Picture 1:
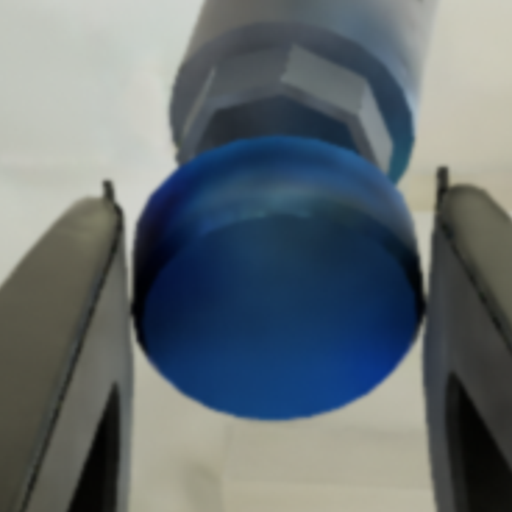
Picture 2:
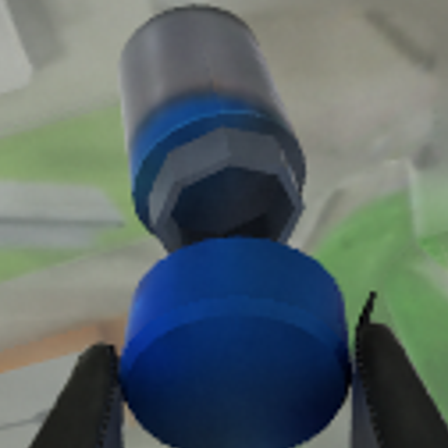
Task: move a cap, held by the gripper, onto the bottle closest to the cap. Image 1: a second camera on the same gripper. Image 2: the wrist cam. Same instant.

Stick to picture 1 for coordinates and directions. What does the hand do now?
Swing the cap's rear end 12 degrees to the left, pivoting on its leading end. Shift the cap 1.5 mm to the left and 2.0 mm away from the viewer. Then push it straight on.
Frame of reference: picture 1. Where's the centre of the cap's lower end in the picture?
(274, 251)
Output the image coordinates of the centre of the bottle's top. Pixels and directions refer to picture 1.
(279, 170)
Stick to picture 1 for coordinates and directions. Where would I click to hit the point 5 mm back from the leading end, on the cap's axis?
(277, 286)
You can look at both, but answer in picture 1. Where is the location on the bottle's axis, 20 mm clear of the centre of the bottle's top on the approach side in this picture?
(244, 301)
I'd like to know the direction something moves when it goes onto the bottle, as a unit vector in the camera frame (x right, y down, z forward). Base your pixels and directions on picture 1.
[0.17, -0.63, 0.76]
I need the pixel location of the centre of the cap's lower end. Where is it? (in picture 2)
(237, 317)
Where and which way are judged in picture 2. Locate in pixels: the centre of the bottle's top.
(230, 218)
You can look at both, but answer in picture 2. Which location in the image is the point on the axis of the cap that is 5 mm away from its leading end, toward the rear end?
(237, 353)
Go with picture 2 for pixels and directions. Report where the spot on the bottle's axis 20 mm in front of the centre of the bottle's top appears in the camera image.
(262, 342)
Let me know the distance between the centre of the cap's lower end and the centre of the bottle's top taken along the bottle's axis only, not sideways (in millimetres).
14.6 mm
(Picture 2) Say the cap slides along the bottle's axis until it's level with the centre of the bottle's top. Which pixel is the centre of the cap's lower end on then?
(217, 230)
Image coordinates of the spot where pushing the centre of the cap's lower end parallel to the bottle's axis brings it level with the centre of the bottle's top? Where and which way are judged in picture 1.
(298, 158)
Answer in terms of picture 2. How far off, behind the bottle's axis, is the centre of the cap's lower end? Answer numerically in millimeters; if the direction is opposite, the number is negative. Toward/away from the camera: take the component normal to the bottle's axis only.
1.4
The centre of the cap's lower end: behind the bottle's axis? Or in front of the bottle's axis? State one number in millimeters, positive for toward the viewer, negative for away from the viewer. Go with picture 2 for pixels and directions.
-1.4
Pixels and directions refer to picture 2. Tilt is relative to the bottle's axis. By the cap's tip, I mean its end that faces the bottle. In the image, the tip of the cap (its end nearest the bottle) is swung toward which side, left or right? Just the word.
right
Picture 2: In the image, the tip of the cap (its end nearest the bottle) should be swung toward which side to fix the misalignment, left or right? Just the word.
left
